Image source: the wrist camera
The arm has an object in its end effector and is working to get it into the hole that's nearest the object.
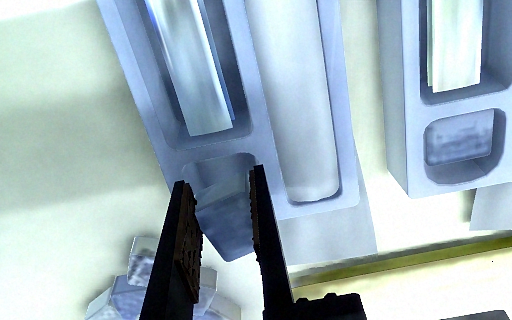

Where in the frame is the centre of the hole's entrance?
[225, 188]
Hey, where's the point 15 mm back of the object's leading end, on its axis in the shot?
[235, 225]
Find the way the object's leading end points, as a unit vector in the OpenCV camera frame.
[-0.03, -0.49, 0.87]
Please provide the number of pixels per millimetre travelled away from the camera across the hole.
1.7
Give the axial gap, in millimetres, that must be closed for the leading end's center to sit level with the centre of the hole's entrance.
14 mm
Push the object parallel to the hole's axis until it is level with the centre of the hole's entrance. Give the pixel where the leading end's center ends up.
[235, 188]
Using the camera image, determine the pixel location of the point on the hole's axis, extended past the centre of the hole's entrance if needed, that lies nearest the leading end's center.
[224, 205]
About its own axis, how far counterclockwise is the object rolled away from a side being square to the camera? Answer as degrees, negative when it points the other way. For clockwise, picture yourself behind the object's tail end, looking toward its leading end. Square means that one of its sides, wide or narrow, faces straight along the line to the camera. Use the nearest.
30.1
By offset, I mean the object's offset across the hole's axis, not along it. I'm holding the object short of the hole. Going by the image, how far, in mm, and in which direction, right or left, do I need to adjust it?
5 mm, left
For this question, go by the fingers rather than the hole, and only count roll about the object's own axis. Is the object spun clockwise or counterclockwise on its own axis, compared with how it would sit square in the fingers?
counterclockwise
